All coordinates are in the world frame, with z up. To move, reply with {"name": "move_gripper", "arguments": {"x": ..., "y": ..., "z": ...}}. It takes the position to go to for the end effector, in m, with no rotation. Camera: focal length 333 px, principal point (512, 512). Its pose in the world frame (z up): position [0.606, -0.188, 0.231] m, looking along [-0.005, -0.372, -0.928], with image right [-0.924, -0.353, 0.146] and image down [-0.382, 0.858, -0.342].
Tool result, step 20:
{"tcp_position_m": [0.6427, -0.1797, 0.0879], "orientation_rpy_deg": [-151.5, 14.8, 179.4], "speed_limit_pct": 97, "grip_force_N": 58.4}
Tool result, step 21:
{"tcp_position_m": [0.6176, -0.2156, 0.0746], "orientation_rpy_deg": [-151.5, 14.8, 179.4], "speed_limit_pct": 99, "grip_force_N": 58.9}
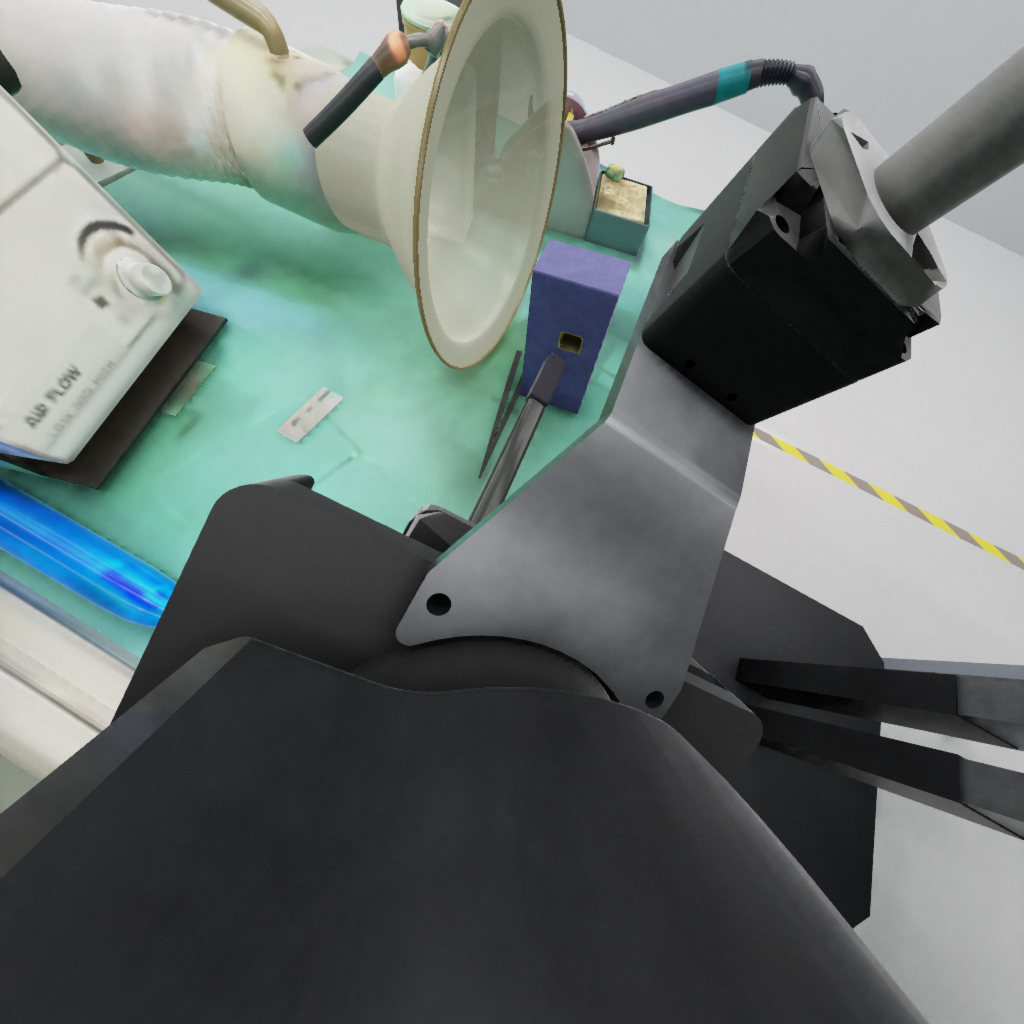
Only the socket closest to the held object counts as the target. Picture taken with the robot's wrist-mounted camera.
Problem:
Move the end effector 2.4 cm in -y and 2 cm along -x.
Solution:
{"name": "move_gripper", "arguments": {"x": 0.5976, "y": -0.2396, "z": 0.0746}}
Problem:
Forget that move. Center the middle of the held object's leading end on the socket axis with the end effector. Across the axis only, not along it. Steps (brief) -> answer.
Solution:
Now at [0.6176, -0.2156, 0.0746]
Move by [-0.0034, 0.0000, -0.0040]
x: 0.6176 - 0.0034 = 0.6142
y: -0.2156 + 0.0000 = -0.2156
z: 0.0746 - 0.0040 = 0.0706
So: {"name": "move_gripper", "arguments": {"x": 0.6142, "y": -0.2156, "z": 0.0706}}
